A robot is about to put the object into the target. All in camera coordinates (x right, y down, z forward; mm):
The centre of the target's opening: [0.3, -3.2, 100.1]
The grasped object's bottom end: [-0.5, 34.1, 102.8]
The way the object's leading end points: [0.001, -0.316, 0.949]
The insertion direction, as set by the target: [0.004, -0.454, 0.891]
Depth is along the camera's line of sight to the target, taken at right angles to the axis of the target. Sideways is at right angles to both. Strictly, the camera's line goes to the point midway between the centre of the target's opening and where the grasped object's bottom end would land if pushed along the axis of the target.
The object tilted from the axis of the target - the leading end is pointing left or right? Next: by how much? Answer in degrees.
0°
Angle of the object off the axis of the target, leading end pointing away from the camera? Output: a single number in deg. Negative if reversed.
9
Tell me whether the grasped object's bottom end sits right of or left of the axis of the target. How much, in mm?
Left, 0.5 mm
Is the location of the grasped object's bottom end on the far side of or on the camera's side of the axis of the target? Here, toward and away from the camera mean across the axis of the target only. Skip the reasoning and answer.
Far side
